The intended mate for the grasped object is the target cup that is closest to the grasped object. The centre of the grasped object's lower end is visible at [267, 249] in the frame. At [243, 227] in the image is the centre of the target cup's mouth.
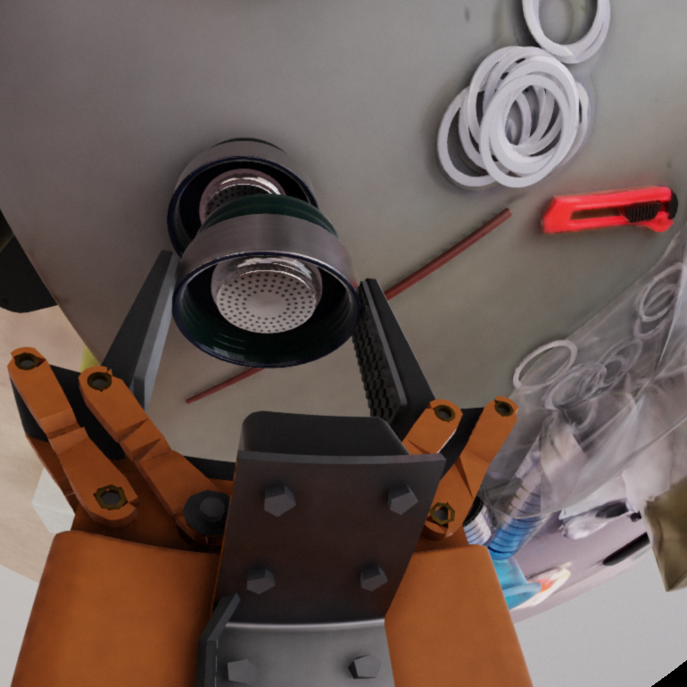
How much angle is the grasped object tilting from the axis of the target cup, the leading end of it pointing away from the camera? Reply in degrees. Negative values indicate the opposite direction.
-11
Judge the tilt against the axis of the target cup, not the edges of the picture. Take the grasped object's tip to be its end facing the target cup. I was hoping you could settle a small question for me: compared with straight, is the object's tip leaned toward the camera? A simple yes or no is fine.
Yes
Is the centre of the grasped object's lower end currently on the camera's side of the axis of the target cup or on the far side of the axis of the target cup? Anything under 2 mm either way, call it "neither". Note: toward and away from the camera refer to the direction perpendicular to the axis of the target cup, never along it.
far side
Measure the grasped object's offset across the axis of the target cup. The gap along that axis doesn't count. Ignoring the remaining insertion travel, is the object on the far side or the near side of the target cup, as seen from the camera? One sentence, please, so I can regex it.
It is on the far side.
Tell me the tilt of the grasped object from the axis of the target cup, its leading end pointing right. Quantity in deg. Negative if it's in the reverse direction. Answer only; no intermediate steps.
+2
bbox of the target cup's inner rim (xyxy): [170, 159, 316, 285]
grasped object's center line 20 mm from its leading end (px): [266, 285]
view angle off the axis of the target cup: 30 degrees
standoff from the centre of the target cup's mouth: 13.7 mm
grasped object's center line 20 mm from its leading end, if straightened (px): [268, 278]
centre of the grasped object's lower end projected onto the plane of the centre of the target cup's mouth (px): [267, 233]
